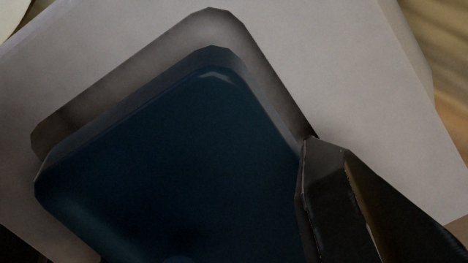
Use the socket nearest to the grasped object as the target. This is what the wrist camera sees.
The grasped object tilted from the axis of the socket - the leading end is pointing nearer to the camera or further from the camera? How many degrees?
Further, 1.5°

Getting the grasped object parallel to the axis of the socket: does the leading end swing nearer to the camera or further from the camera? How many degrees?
Nearer, 1.5°

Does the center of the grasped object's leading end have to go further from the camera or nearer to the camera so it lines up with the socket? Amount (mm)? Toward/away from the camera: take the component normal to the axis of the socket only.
Nearer, 3.0 mm

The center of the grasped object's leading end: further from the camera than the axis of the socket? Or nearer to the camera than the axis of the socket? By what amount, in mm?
Further, 3.0 mm

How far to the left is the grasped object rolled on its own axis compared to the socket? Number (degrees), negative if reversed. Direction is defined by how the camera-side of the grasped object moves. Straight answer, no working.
-0.9

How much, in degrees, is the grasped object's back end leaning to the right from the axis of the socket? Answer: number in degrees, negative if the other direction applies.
0.3

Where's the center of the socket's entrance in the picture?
(212, 180)

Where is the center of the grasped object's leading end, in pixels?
(213, 198)

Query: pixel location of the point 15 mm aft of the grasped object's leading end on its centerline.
(214, 247)

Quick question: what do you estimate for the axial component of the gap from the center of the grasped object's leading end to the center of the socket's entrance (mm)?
2.6 mm

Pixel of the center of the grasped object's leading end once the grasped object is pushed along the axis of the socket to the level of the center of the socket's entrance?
(213, 190)

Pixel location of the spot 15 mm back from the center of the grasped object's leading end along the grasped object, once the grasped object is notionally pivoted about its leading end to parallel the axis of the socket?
(213, 249)

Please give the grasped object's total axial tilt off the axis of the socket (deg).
1.5°
